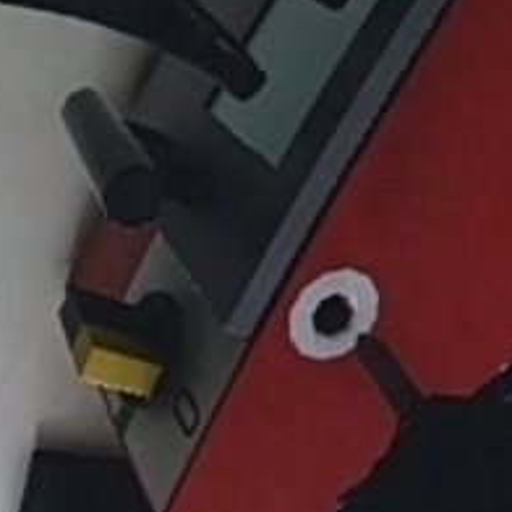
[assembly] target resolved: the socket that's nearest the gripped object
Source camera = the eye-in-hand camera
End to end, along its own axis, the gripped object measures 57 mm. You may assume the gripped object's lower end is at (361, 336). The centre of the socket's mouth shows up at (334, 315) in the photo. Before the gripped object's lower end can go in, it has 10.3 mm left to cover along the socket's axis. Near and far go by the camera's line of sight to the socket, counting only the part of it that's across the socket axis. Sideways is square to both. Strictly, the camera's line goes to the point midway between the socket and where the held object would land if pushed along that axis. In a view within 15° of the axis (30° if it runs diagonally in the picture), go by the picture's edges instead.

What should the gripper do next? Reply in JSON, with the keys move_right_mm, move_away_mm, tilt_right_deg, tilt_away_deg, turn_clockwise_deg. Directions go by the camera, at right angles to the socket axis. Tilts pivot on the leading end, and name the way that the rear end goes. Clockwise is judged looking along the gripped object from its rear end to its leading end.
{"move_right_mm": -0.8, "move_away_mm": 0.4, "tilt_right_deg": 7, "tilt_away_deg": 2, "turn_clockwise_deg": 0}
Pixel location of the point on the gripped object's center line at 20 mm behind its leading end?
(405, 400)
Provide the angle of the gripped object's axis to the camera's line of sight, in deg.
42°
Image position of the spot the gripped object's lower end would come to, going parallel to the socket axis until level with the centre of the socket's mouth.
(336, 311)
